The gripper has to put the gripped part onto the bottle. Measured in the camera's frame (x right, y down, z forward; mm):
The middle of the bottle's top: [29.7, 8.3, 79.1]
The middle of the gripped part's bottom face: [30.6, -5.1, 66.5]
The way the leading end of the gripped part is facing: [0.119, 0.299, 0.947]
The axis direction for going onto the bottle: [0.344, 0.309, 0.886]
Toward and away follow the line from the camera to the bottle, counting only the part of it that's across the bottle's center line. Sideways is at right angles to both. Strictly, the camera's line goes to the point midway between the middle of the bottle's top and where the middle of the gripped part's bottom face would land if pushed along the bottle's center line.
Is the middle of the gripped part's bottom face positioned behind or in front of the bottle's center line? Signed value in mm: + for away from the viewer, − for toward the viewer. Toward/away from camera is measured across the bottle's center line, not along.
9.6
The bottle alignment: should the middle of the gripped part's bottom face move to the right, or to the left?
left
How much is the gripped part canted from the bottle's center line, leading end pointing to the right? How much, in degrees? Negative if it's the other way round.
-13
